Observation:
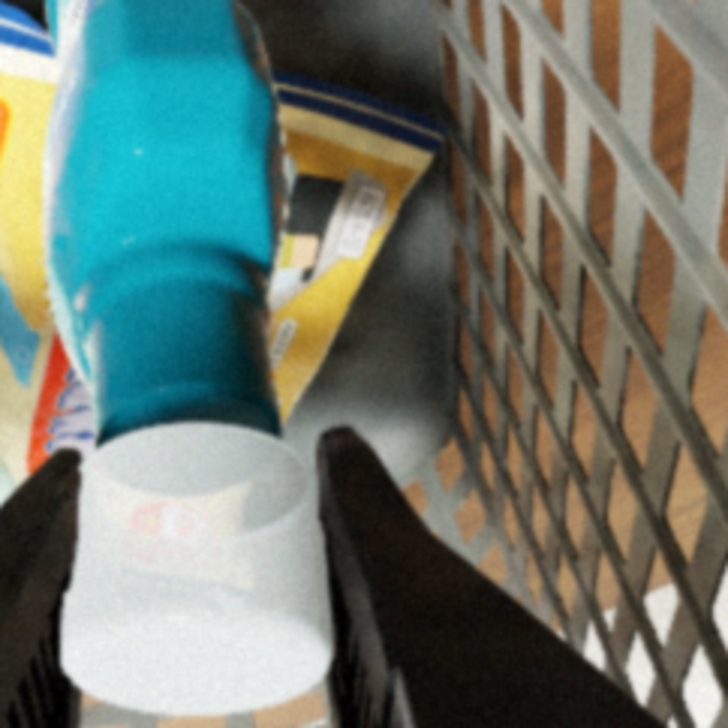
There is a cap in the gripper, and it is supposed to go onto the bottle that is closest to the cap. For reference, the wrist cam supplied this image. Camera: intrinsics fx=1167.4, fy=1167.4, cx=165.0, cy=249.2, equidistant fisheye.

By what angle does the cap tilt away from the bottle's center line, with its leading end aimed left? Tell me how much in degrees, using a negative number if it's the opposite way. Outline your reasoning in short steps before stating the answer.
Leading end at (195, 488)
20 mm back along its center line: (196, 624)
If it were straight, that would be at (211, 617)
The difference has a component of 15.5 px left
At about 8.07 px/mm, that's 15.5 / 8.07 = 1.9 mm
Its tail end leans asin(1.9 / 20) = 5° that way, so its leading end points right
Answer: -5
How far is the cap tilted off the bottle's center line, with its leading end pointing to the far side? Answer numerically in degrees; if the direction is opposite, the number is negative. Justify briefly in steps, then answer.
Leading end at (195, 488)
20 mm back along its center line: (196, 624)
If it were straight, that would be at (211, 617)
The difference has a component of 5.9 px to the far side
At about 3.81 px/mm, that's 5.9 / 3.81 = 1.5 mm
Its tail end leans asin(1.5 / 20) = 4° that way, so its leading end points to the near side
Answer: -4
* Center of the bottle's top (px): (190, 449)
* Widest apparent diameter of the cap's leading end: 247 px
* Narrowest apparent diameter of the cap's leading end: 125 px
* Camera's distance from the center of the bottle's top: 16.1 cm
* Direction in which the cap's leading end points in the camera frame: [0.01, -0.74, 0.67]
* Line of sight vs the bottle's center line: 53°
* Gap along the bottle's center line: 6.6 mm
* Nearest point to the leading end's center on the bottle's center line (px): (194, 488)
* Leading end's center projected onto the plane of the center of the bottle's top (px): (190, 449)
